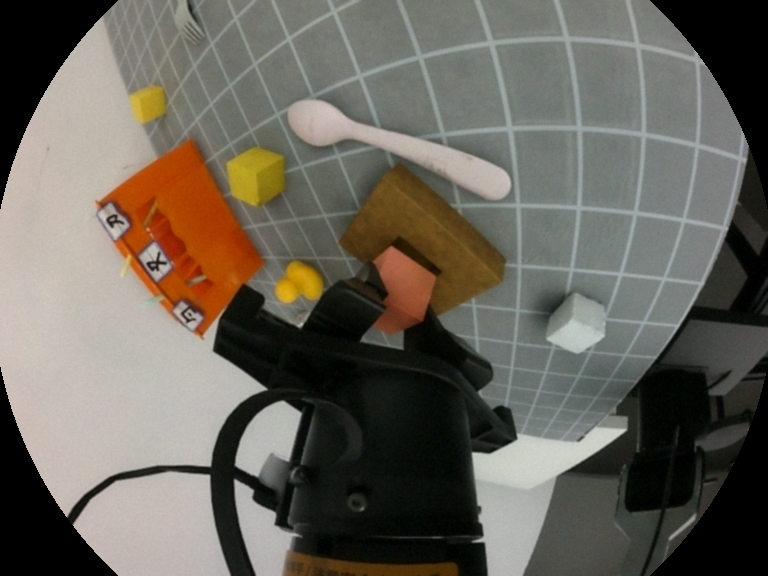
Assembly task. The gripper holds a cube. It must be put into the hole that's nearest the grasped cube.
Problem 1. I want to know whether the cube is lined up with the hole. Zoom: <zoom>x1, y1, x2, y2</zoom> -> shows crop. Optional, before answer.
<zoom>310, 180, 480, 350</zoom>
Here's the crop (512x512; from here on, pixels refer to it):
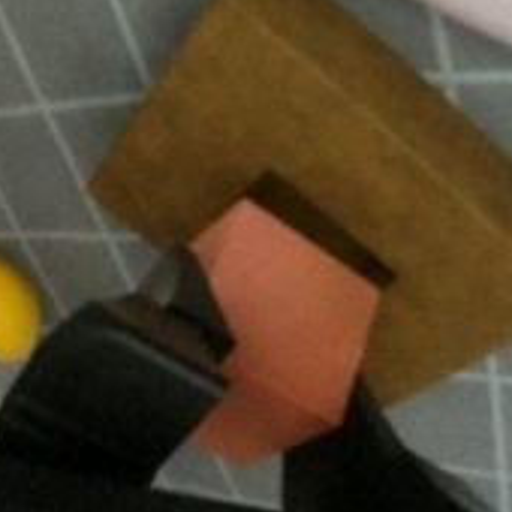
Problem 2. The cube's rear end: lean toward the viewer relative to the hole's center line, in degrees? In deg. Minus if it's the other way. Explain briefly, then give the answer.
If it were straight, the cube would be seen about 49° from end-on
It's seen about 53° from end-on
Its rear end leans 53 - 49 = 4° away from the viewer, so its leading end points toward the viewer
So: -4
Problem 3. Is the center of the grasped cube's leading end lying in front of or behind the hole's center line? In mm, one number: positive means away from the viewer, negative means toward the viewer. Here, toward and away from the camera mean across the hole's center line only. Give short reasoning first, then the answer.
Leading end at (267, 277), hole at (290, 261)
Gap along the axis ≈ 12.7 mm
Pushed straight in, it lands at (289, 241)
Its miss has a component of 16.6 px toward the viewer
Scale that way ≈ 2.94 px/mm
Offset = 16.6 / 2.94 = 5.6 mm
So: -5.6
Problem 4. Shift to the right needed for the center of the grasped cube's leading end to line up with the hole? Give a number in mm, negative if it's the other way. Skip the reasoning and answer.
2.5
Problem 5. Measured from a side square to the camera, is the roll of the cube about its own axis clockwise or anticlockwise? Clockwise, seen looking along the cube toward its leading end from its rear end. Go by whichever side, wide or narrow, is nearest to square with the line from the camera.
Clockwise
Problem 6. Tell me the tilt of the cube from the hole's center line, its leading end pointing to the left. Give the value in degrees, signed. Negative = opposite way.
9
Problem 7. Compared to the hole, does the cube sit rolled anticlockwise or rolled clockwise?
Clockwise
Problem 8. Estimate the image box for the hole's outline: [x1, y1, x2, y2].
[190, 165, 401, 341]
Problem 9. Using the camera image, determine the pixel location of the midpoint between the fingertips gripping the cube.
(246, 324)
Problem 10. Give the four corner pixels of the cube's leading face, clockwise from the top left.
(162, 267), (243, 194), (381, 289), (287, 345)
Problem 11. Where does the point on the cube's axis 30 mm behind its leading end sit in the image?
(228, 392)
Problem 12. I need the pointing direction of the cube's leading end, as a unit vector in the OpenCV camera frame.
[0.29, -0.79, 0.54]
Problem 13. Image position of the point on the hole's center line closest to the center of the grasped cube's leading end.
(269, 297)
